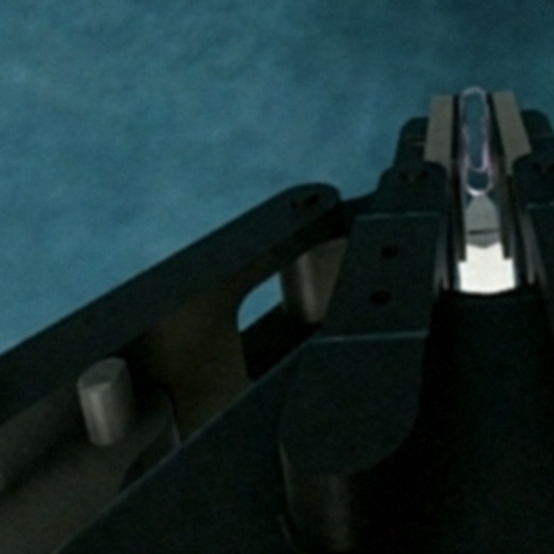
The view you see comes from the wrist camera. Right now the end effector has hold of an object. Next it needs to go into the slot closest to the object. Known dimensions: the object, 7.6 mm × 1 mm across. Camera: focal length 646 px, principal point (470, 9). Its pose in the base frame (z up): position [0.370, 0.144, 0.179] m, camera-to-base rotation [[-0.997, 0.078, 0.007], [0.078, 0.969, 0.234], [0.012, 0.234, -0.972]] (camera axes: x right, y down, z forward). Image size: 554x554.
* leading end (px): (478, 194)
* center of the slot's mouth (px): (483, 231)
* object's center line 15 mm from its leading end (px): (475, 140)
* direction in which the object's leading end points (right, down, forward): [0.06, 0.97, 0.24]
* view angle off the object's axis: 60 degrees
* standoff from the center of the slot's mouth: 15 mm
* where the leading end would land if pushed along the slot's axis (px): (482, 246)
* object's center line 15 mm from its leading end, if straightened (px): (474, 140)
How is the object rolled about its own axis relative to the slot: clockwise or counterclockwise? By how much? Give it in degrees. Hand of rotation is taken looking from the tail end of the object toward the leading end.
Unclear from this view: probably between 26 degrees clockwise and 4 degrees counterclockwise. A closer look or another angle would help.
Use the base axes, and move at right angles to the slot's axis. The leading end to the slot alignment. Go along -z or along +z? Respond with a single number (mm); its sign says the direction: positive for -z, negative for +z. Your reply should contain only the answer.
7
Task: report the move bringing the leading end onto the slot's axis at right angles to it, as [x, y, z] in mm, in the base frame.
[-0.3, 0.0, -6.7]
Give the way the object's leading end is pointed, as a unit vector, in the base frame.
[0.01, 1.00, -0.01]
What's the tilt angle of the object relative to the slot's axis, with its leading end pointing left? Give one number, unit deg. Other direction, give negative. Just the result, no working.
1
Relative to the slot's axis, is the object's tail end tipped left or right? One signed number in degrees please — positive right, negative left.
1
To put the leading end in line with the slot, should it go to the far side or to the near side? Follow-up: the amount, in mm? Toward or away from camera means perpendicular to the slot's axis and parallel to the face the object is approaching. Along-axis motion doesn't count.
far side, 7 mm
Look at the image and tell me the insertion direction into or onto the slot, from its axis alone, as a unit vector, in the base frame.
[0.00, 1.00, 0.00]
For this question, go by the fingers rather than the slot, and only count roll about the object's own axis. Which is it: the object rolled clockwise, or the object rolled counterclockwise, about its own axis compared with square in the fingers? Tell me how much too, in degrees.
Unclear from this view: somewhere between 27 degrees clockwise and 2 degrees counterclockwise. I'd look again from closer, or from another side.
